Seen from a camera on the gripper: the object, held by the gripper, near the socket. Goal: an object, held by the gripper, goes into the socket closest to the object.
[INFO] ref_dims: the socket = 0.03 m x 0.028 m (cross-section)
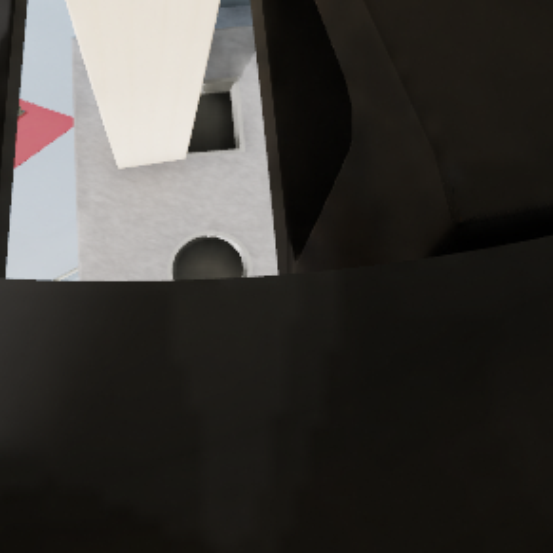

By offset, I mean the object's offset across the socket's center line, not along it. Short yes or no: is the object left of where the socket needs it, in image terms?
Yes
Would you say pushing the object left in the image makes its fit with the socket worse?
Yes
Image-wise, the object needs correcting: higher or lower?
Higher
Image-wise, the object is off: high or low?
Low
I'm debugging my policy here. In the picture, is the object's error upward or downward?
Downward
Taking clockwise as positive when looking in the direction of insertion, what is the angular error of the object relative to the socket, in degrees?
-6°
